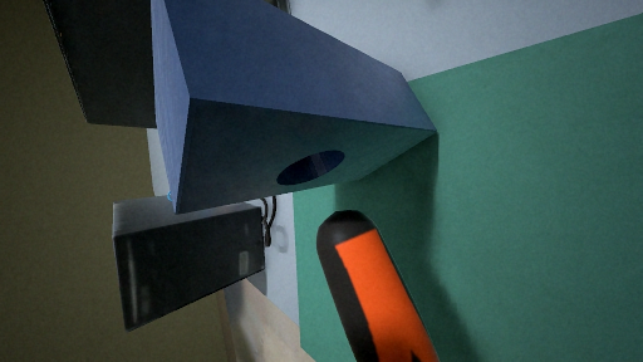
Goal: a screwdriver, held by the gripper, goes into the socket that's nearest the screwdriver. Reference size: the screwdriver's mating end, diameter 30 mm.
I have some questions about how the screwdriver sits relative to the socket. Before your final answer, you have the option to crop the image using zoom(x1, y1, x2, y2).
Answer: zoom(180, 72, 470, 362)
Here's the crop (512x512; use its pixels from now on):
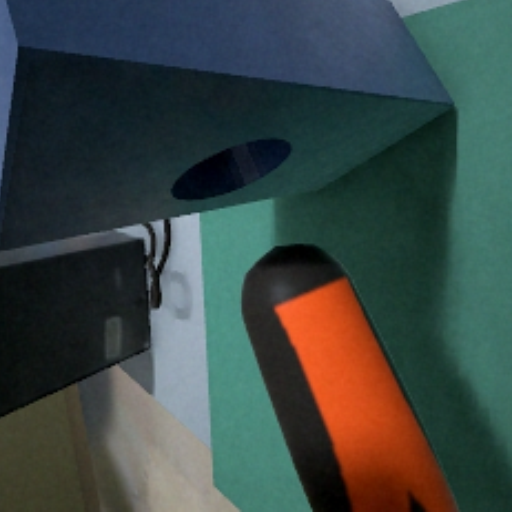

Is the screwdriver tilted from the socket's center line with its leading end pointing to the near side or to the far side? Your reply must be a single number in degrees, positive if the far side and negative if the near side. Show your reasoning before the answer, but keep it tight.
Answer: If it were straight, the screwdriver would be seen about 85° from end-on
It's seen about 82° from end-on
Its back end leans 85 - 82 = 3° to the near side, so its leading end points to the far side
=> 3

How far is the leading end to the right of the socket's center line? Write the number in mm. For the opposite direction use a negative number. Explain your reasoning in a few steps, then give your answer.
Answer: Leading end at (274, 246), socket at (233, 172)
Gap along the axis ≈ 23.5 mm
Pushed straight in, it lands at (242, 169)
Its miss has a component of 9.9 px right
Scale that way ≈ 3.53 px/mm
Offset = 9.9 / 3.53 = 2.8 mm
=> 2.8
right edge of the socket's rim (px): (291, 148)
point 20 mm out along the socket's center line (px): (260, 238)
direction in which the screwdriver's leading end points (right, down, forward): [-0.37, -0.88, 0.30]
